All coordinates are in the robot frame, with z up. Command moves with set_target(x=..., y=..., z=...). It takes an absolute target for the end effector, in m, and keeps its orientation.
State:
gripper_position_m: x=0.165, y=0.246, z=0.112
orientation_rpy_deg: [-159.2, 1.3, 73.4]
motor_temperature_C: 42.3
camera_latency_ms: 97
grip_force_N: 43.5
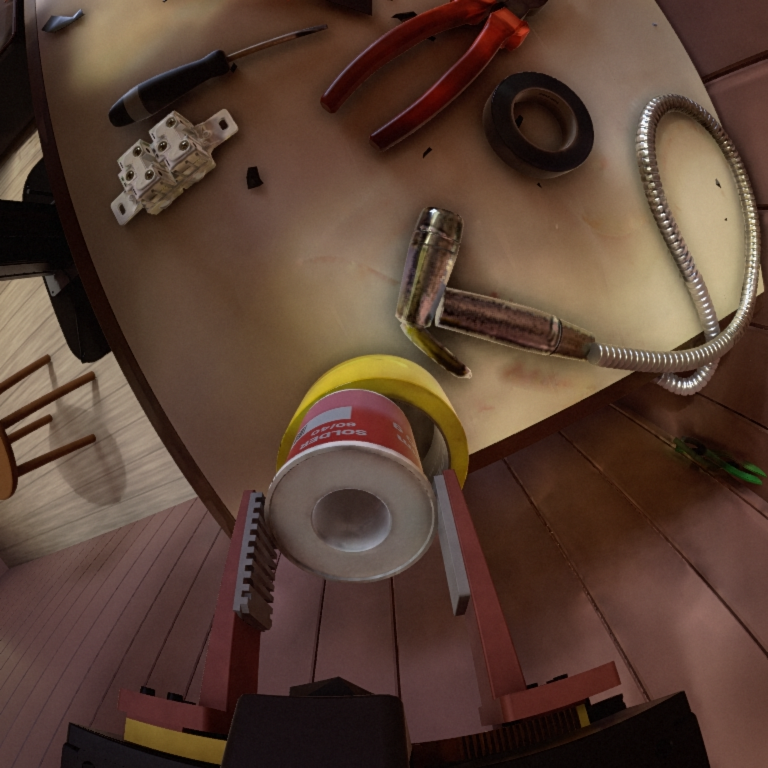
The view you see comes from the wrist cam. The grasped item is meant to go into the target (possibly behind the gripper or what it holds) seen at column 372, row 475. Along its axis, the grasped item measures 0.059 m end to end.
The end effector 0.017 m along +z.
set_target(x=0.165, y=0.246, z=0.129)
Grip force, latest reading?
43.5 N
